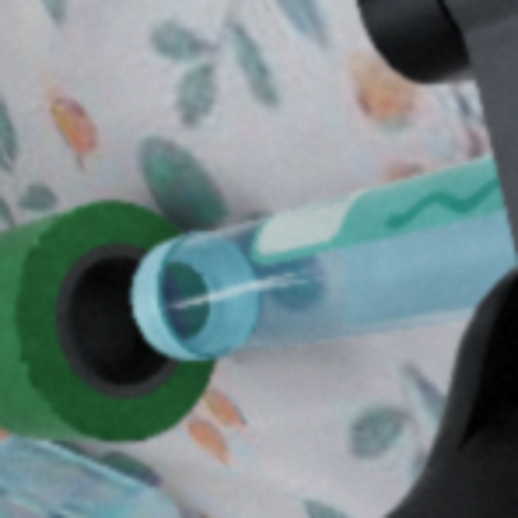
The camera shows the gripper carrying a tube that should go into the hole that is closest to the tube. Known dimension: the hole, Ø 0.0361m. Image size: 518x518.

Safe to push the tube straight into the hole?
No. Move the tube 3.0 mm toward the bottom of the picture. Then push it straight in.
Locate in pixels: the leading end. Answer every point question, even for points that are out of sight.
[178, 300]
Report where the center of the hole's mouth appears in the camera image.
[124, 320]
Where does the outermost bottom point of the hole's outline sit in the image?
[134, 384]
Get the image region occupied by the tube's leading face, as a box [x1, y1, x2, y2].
[129, 243, 225, 358]
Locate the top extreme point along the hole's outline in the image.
[113, 256]
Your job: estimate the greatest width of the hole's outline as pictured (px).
130 px
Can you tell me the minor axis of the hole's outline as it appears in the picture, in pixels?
108 px
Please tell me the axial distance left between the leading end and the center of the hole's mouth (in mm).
28.1 mm
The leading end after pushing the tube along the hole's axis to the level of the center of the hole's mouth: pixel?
[119, 310]
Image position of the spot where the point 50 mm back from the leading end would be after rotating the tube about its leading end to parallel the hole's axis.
[310, 278]
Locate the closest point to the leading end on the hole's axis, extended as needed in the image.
[183, 311]
